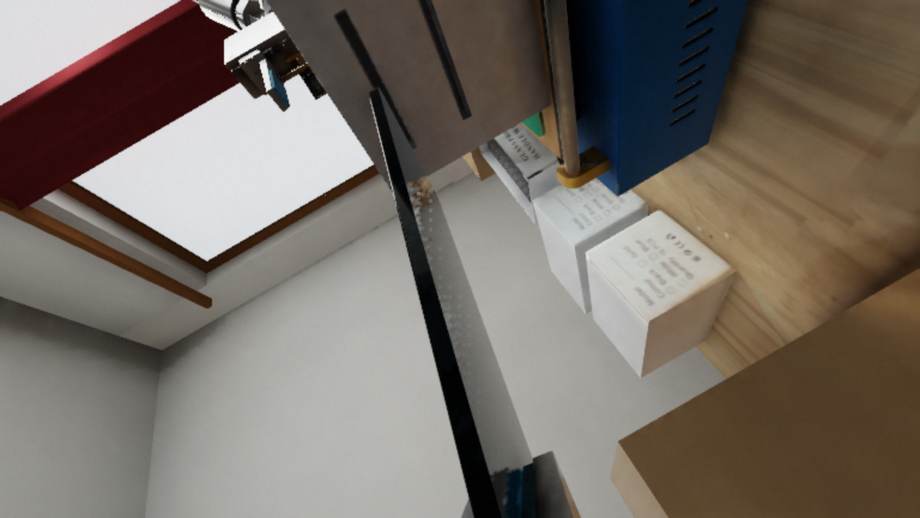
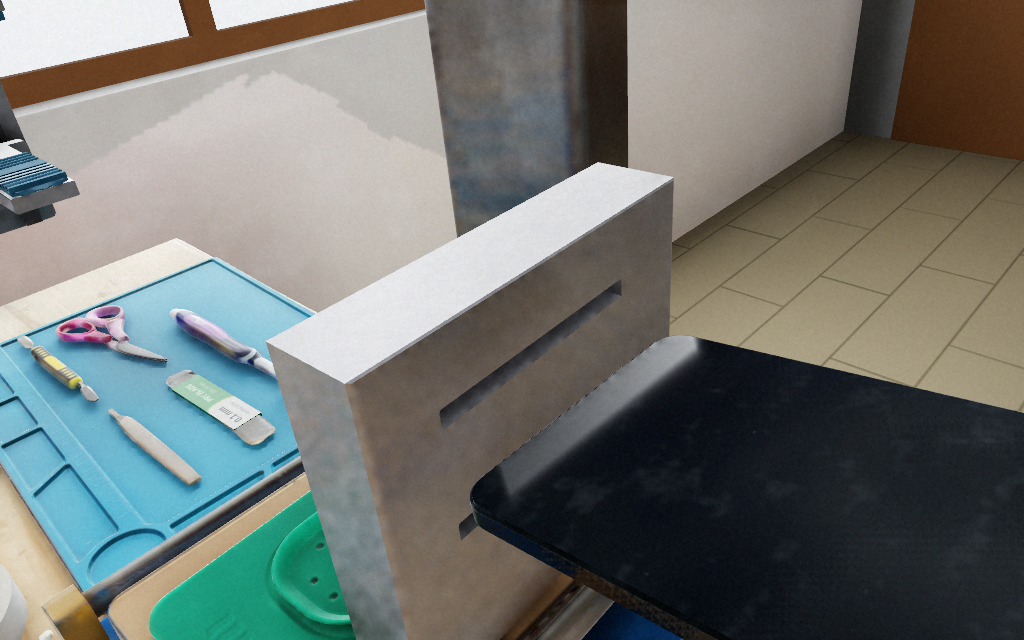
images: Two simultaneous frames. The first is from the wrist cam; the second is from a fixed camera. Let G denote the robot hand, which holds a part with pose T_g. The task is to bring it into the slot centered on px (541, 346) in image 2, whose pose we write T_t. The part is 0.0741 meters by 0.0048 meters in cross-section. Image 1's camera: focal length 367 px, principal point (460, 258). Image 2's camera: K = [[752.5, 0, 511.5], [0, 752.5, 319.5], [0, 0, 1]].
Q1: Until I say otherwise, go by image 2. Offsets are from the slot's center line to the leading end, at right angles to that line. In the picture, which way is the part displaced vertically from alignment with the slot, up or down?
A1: Down
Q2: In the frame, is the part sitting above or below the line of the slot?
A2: Below
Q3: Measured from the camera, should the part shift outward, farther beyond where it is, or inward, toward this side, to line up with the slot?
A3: Outward
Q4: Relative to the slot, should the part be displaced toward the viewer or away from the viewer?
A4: Away from the viewer
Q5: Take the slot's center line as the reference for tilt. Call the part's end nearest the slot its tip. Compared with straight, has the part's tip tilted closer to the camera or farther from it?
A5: Farther from the camera.
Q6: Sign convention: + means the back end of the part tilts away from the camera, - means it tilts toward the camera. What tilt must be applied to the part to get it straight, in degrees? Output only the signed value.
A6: +7
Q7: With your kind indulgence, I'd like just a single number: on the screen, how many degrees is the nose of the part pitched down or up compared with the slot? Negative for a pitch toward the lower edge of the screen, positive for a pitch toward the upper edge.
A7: -4°
